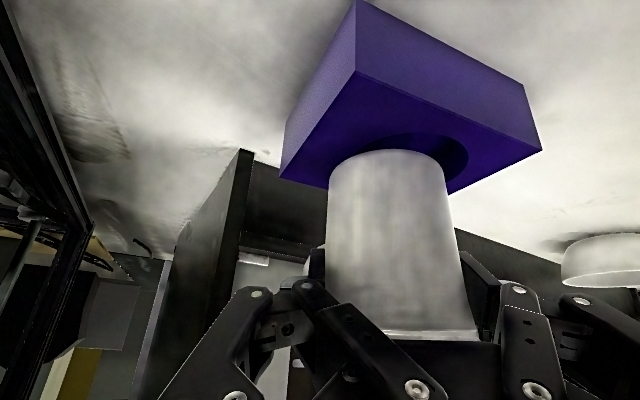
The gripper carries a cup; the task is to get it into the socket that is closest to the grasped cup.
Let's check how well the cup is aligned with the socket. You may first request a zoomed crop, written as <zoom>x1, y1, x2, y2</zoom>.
<zoom>240, 100, 540, 400</zoom>
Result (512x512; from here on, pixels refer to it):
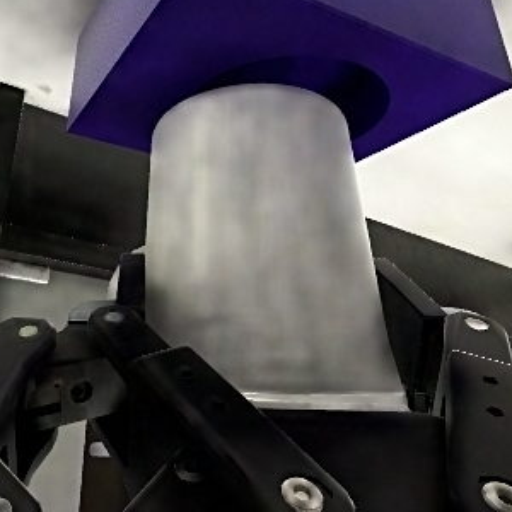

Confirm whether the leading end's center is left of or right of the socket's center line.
left

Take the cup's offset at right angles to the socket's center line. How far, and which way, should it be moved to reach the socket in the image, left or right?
12.2 mm right

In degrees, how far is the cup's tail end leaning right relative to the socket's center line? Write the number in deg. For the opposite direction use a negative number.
+1

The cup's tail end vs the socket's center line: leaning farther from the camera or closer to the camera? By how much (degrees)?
2° farther

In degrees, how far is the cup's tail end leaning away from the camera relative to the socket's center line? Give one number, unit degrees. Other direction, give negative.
+2
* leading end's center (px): (245, 127)
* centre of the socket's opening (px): (282, 116)
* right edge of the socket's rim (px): (388, 107)
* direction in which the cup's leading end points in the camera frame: [0.03, -0.92, 0.38]
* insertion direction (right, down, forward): [0.05, -0.91, 0.41]
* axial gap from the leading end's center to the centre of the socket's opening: 3.5 mm
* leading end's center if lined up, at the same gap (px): (282, 125)
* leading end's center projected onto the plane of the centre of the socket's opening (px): (245, 118)
